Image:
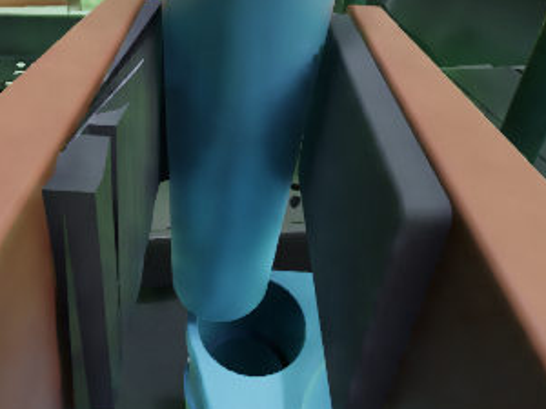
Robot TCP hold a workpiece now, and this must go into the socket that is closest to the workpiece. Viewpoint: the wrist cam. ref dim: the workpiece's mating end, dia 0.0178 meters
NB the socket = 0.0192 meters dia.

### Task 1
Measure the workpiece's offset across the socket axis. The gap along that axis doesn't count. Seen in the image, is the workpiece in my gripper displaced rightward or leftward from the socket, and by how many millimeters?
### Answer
Leftward, 6.6 mm
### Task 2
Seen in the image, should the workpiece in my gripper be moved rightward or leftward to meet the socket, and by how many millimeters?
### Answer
Rightward, 6.6 mm
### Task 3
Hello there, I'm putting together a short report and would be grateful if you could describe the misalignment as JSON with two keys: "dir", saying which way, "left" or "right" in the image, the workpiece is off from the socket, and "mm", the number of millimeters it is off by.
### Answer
{"dir": "left", "mm": 6.6}
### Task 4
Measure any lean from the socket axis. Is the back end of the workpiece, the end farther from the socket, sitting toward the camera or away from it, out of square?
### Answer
Toward the camera
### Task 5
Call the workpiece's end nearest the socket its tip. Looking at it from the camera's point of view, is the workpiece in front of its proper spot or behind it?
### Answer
behind
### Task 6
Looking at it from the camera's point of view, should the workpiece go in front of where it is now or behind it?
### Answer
front
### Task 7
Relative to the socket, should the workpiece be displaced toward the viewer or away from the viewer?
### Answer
Toward the viewer
